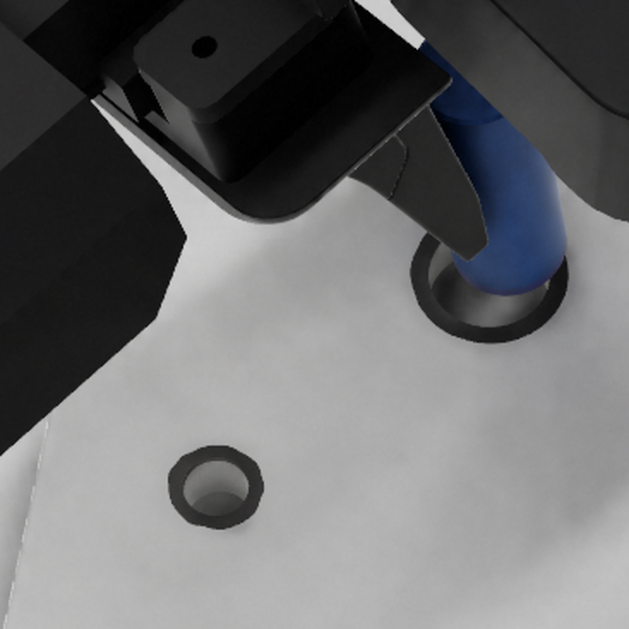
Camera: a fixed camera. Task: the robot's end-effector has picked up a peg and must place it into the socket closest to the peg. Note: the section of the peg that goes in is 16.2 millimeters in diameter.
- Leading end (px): (509, 245)
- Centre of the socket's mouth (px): (489, 274)
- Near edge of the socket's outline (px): (488, 327)
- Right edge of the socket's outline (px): (550, 274)
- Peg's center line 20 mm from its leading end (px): (494, 178)
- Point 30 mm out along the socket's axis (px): (490, 160)
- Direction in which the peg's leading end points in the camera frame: [0.12, 0.41, 0.90]
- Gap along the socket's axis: 2.1 mm
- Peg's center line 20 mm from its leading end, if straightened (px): (510, 169)
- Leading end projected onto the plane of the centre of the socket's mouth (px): (509, 252)
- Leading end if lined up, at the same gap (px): (489, 266)
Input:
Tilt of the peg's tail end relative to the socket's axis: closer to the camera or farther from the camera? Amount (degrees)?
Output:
4.0 degrees closer
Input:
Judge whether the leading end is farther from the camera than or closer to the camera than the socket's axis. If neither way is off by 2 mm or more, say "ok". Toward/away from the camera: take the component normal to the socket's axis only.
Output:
Farther
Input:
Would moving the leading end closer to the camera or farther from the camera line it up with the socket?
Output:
Closer
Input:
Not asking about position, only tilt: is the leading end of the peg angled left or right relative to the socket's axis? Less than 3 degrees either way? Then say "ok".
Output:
Right
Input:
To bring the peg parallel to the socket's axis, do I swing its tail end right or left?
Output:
Right
